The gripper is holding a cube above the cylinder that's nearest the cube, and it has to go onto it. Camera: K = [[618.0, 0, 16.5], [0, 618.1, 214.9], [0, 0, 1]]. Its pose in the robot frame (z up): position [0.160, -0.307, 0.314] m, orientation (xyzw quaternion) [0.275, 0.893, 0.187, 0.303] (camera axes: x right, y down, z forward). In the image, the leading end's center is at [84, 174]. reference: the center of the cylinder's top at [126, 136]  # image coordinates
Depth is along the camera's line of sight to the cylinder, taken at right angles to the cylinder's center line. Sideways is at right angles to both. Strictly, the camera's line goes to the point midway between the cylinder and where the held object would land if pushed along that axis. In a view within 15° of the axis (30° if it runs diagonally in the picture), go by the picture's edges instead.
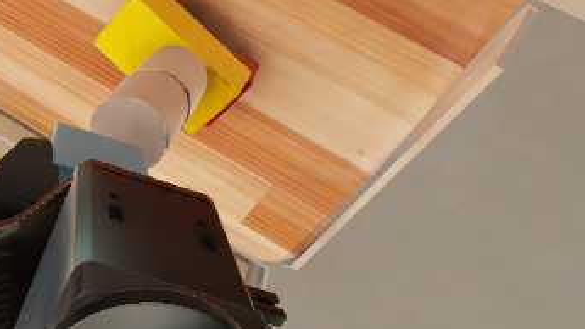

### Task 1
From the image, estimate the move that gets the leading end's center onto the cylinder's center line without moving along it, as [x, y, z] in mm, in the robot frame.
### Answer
[-4.9, 2.0, 0.0]
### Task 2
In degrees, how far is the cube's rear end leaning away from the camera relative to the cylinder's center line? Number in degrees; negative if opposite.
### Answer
-11
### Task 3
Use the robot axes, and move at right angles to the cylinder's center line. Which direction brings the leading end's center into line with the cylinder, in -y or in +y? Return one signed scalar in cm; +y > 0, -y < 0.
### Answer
0.20
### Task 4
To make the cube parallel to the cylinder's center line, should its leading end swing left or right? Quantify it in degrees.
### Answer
17 degrees right
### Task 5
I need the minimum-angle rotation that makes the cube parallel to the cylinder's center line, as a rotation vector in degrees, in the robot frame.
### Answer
[12, 16, 0]
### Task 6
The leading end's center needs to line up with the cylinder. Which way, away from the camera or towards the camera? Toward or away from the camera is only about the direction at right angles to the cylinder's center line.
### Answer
towards
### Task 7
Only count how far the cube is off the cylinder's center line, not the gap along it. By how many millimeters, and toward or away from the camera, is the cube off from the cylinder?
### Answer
3.9 mm away from the camera.
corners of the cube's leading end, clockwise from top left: [56, 119], [144, 147], [110, 223], [28, 198]
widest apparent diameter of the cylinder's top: 83 px
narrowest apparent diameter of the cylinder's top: 72 px
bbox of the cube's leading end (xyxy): [28, 119, 144, 223]
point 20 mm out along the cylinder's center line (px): [108, 161]
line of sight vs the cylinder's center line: 30 degrees
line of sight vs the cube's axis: 28 degrees
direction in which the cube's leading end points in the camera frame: [0.10, -0.53, 0.84]
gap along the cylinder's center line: 2.86 cm
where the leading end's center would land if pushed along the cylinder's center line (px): [113, 138]
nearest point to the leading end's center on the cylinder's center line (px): [99, 172]
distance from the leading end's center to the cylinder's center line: 0.52 cm
